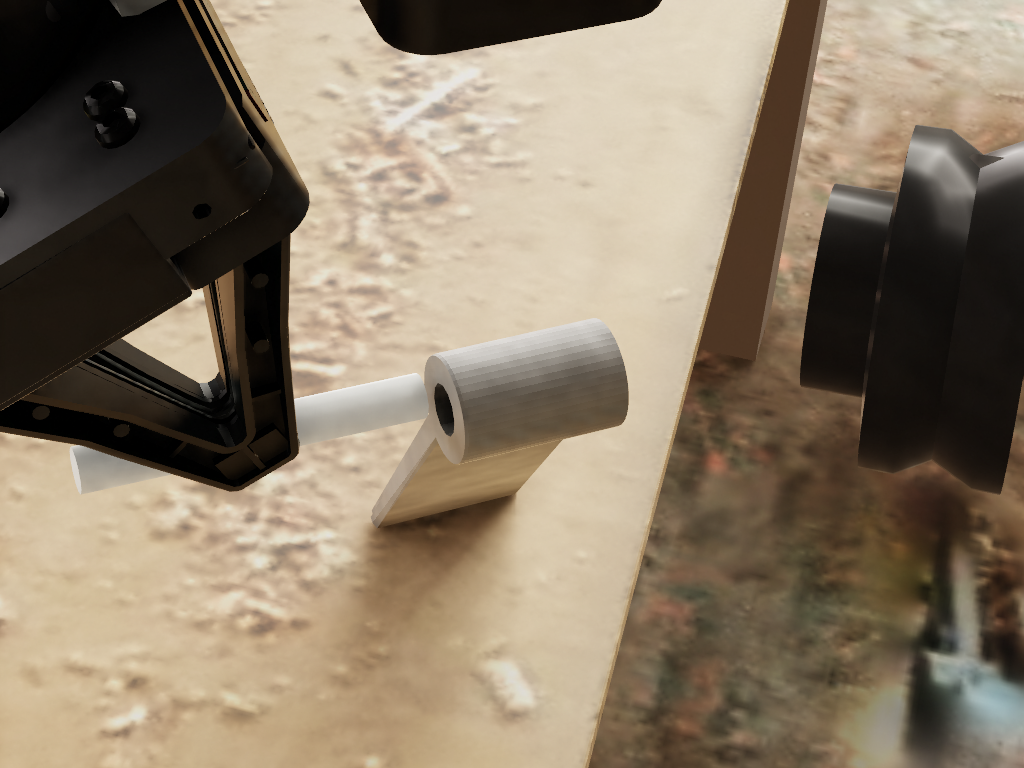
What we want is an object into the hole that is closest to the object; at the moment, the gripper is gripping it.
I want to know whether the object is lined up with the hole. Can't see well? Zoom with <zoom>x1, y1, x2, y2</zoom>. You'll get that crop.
<zoom>260, 290, 480, 510</zoom>
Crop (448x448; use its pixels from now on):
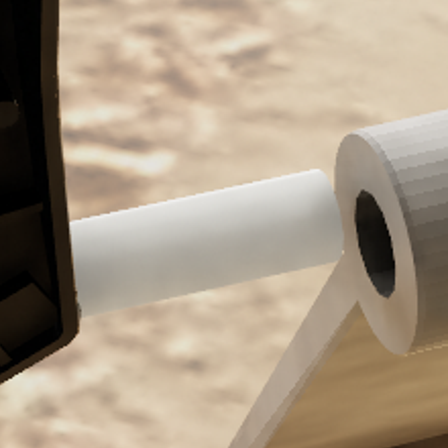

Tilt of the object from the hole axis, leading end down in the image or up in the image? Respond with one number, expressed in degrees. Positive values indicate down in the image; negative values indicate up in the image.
1

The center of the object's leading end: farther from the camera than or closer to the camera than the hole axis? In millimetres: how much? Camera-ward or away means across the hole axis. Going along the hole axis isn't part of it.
farther, 2 mm

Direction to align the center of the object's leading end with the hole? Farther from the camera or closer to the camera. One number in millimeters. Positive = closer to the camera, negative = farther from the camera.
2

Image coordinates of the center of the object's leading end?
(327, 215)

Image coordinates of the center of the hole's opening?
(375, 244)

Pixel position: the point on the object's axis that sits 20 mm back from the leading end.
(100, 264)

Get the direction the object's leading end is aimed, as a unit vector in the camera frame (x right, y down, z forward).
[0.93, -0.20, 0.31]

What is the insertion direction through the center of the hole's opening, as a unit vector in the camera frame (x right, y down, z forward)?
[0.92, -0.21, 0.33]

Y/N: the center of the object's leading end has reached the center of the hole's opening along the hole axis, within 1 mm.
no

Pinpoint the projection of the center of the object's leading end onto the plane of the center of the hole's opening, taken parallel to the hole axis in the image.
(357, 208)
